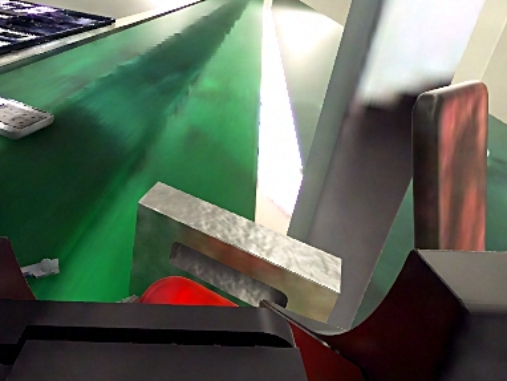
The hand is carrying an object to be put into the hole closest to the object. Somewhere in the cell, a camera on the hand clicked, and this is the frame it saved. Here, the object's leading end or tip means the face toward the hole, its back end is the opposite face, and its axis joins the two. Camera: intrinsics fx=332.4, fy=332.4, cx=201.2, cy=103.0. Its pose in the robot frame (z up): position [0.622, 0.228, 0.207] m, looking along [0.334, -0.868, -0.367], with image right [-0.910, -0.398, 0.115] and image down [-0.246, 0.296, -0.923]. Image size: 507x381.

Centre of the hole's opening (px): (224, 277)
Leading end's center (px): (215, 298)
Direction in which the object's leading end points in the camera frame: [0.45, -0.47, 0.76]
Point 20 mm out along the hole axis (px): (208, 313)
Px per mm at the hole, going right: 2.2
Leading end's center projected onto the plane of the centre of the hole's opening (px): (225, 277)
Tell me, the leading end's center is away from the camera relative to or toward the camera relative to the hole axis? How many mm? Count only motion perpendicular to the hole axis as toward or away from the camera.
Toward, 0.4 mm
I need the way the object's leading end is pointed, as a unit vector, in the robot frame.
[-0.04, -0.98, 0.20]
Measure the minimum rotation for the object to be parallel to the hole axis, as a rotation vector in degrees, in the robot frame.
[12, 0, 2]
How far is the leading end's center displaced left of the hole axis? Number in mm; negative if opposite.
-0.1
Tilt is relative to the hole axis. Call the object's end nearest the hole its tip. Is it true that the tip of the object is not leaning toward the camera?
No
